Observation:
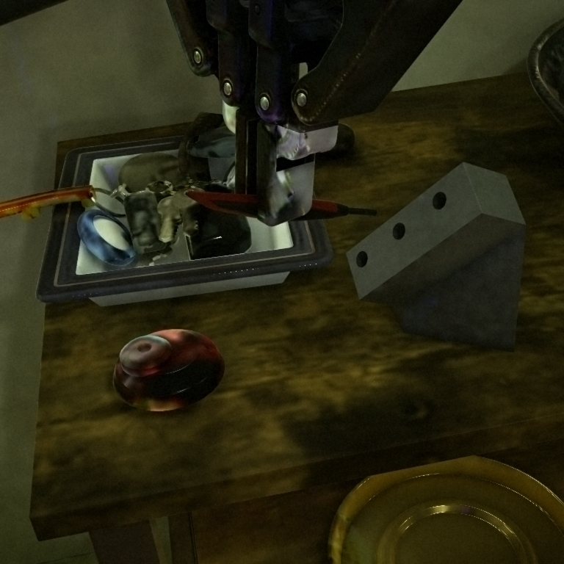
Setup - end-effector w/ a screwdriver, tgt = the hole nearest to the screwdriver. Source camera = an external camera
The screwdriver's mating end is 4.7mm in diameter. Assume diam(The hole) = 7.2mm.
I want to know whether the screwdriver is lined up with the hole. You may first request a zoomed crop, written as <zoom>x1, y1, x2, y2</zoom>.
<zoom>310, 150, 450, 290</zoom>
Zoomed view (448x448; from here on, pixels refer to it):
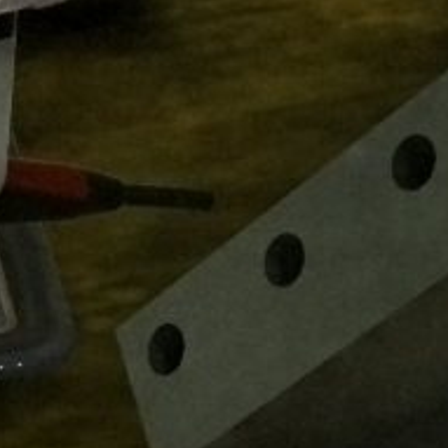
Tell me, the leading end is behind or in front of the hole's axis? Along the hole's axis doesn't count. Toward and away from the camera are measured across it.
In front
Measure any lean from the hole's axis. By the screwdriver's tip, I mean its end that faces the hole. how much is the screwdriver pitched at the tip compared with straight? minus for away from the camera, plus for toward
-4°
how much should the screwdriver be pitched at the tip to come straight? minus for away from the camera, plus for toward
+4°
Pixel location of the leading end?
[205, 200]
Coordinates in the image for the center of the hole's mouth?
[284, 260]
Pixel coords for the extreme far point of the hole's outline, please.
[265, 255]
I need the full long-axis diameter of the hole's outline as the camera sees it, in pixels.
55
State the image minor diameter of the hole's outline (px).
39
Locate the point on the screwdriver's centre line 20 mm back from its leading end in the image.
[93, 191]
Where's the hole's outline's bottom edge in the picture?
[277, 287]
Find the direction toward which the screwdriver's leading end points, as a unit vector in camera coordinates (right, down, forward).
[0.75, 0.00, 0.66]
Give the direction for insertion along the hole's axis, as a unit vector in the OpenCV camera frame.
[0.78, 0.12, 0.62]
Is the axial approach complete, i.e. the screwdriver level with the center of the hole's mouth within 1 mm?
No
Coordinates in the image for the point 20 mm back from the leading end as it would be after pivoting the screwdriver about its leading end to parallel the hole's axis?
[87, 172]
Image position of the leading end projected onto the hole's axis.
[172, 235]
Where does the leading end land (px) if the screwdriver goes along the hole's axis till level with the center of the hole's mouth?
[317, 226]
